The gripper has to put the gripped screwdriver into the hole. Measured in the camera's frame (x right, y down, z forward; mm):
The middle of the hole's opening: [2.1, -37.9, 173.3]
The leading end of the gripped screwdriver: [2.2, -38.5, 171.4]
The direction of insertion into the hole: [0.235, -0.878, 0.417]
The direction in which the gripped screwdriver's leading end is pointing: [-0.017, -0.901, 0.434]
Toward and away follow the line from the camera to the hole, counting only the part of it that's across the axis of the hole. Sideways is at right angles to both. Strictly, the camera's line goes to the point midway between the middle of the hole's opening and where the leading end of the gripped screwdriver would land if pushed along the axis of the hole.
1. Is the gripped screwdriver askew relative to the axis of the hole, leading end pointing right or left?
Left
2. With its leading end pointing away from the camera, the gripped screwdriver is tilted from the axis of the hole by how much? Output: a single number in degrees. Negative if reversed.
3
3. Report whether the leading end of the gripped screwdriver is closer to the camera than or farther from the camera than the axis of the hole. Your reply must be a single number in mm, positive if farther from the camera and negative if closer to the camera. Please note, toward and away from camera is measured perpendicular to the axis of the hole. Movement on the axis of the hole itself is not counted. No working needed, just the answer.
-1.9
